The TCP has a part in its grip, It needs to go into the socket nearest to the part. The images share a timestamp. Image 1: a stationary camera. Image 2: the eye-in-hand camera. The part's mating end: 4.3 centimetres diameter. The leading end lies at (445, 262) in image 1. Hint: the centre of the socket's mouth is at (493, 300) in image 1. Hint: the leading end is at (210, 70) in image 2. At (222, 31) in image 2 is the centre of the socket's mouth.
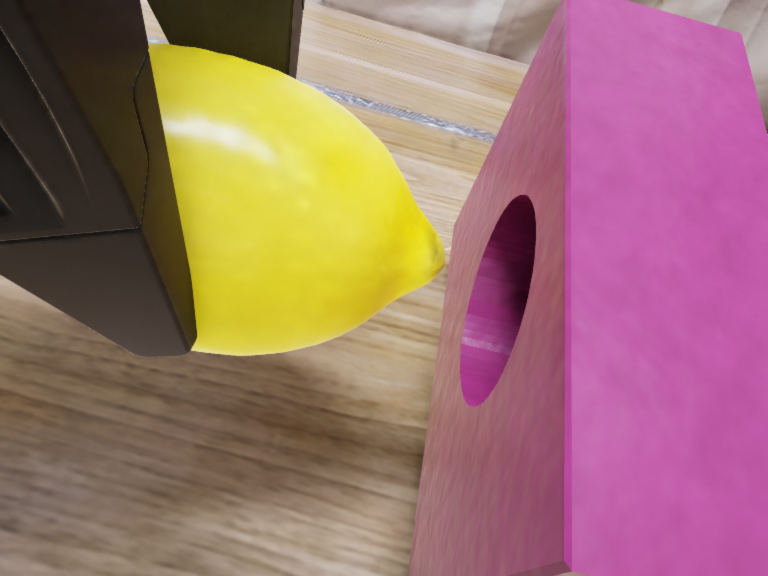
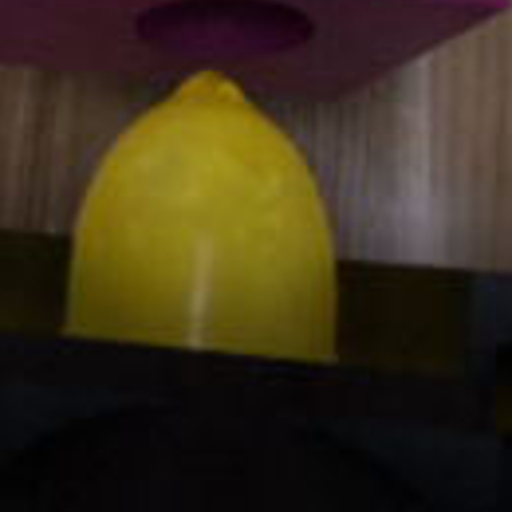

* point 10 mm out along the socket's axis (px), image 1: (446, 288)
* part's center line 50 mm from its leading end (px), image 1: (204, 204)
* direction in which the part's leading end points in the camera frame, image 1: [0.97, 0.23, 0.03]
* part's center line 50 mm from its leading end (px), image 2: (199, 288)
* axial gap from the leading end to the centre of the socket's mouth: 12 mm
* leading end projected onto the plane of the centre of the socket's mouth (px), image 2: (211, 25)
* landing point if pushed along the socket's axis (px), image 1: (499, 276)

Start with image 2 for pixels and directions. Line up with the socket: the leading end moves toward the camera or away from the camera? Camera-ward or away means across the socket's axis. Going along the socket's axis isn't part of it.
away

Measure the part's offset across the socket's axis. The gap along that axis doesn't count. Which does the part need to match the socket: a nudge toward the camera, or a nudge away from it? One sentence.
It needs a nudge away from the camera.

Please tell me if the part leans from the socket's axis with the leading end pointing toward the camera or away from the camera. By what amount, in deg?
toward, 2 degrees

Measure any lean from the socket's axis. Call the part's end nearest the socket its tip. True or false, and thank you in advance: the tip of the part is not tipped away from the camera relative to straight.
True
